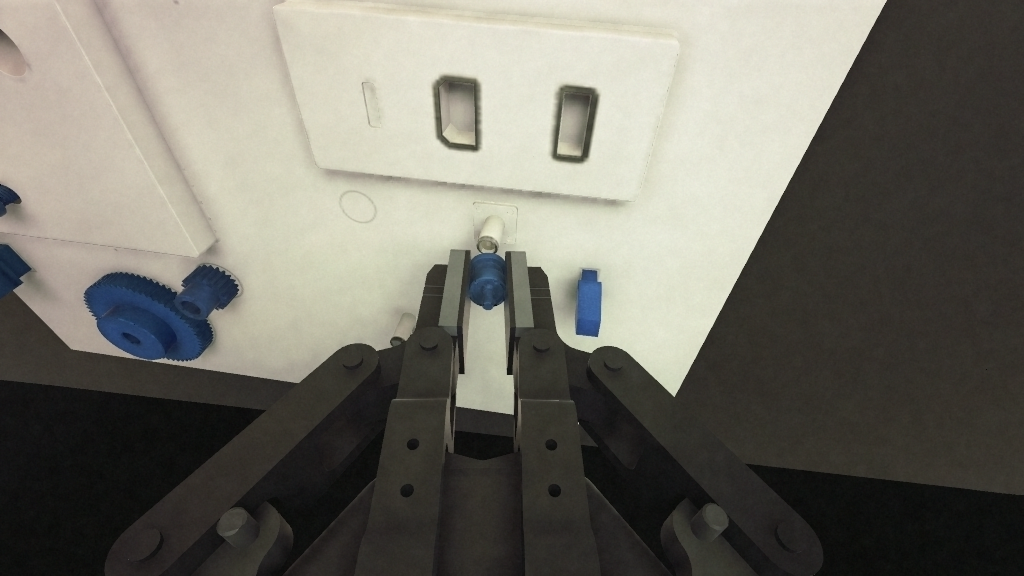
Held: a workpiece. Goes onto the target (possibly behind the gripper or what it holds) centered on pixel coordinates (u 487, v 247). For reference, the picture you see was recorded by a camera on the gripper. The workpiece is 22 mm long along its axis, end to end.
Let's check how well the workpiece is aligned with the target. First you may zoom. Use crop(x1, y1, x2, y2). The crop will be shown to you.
crop(420, 210, 540, 330)
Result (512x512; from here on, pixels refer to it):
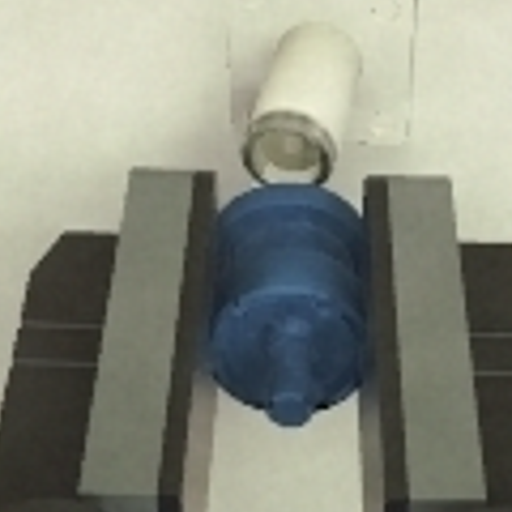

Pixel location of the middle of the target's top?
(286, 159)

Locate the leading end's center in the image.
(289, 244)

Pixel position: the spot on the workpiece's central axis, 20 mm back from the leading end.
(287, 397)

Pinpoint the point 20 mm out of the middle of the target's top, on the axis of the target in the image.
(241, 308)

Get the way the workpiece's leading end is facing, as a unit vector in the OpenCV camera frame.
[-0.04, -0.63, 0.78]

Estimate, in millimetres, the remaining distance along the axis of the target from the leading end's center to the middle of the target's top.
7 mm

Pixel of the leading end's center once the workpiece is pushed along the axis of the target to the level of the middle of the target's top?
(304, 192)

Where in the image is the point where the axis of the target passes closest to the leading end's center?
(270, 211)

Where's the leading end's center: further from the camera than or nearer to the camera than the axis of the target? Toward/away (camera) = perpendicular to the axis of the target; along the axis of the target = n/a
Further

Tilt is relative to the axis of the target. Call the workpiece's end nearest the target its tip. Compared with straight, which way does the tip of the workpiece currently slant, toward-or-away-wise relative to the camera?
Away from the camera

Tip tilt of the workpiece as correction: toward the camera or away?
As correction, the tip should be tilted 6° toward the camera.

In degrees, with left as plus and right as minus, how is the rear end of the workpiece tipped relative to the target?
-9°
